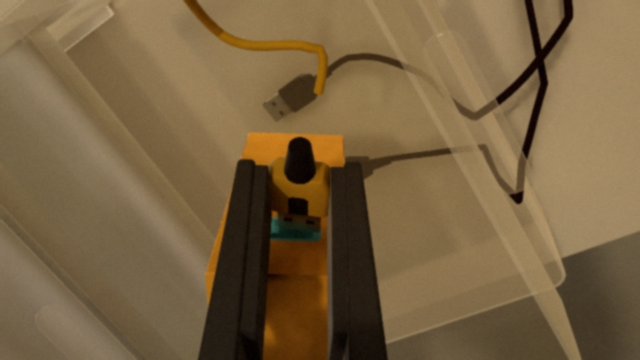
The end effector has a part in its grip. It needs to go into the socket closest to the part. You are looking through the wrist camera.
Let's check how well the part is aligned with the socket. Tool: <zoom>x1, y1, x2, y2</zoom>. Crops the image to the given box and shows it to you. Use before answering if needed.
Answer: <zoom>180, 30, 440, 290</zoom>
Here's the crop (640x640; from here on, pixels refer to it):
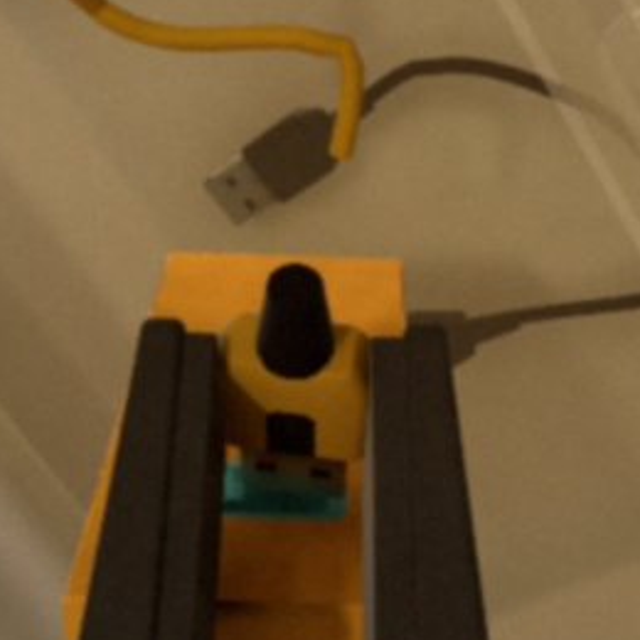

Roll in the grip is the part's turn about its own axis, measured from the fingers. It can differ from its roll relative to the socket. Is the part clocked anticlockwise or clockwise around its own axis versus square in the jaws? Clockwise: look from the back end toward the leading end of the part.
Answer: Clockwise

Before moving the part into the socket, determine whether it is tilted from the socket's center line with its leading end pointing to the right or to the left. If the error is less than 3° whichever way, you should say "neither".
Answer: neither

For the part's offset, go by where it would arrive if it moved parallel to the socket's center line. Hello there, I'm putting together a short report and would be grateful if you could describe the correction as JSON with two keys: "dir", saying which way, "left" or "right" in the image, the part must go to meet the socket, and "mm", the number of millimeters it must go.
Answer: {"dir": "left", "mm": 5.1}

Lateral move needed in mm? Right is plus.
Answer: -5.1 mm

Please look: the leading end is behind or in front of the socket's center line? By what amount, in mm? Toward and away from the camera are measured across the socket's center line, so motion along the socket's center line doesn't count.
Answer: In front, 1.9 mm

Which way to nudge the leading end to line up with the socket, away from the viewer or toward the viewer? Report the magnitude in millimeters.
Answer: Away, 1.9 mm

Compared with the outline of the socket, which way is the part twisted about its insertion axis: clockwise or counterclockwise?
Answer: It's twisted clockwise.

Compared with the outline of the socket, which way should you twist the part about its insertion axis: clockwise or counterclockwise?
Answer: Twist it counterclockwise.

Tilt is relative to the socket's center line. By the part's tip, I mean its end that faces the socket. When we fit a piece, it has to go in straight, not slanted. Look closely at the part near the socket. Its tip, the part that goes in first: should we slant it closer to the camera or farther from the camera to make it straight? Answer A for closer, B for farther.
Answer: A
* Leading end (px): (296, 476)
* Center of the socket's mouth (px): (252, 489)
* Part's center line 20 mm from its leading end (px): (295, 391)
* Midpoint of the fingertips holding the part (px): (294, 396)
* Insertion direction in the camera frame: [-0.03, 0.87, 0.49]
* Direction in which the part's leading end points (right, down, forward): [-0.03, 0.50, 0.86]
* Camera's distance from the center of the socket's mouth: 15.8 cm
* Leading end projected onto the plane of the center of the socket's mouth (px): (295, 498)
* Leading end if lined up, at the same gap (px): (252, 466)
